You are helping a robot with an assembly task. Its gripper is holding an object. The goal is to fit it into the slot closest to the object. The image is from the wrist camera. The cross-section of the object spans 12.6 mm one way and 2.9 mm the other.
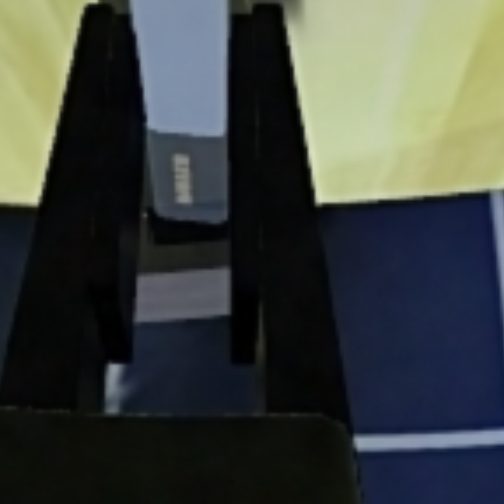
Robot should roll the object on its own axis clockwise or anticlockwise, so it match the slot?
anticlockwise
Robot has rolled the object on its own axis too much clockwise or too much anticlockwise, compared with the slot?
clockwise
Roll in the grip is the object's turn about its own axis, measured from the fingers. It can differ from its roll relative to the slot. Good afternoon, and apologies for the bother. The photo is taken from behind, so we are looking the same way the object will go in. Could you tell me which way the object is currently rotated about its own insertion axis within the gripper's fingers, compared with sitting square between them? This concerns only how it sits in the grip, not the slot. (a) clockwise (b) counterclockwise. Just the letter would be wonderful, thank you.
a
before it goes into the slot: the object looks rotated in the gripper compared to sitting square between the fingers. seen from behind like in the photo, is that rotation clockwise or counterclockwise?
clockwise
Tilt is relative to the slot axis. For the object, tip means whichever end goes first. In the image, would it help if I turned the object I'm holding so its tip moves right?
Yes
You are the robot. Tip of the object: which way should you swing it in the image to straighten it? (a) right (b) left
a
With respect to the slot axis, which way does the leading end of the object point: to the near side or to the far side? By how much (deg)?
7.3° to the near side
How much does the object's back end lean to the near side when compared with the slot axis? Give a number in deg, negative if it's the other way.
-7.3
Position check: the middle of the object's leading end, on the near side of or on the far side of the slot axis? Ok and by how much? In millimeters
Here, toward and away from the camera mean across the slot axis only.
0.2 mm to the far side
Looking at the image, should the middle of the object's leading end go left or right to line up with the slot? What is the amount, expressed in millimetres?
0.2 mm right
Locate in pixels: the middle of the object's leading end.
(192, 214)
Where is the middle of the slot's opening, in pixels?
(194, 223)
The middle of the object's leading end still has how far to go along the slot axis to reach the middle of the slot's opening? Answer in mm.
5.1 mm
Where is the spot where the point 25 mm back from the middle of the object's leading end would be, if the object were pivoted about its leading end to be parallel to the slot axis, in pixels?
(185, 167)
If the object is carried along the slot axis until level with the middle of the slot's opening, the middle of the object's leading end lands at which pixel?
(193, 222)
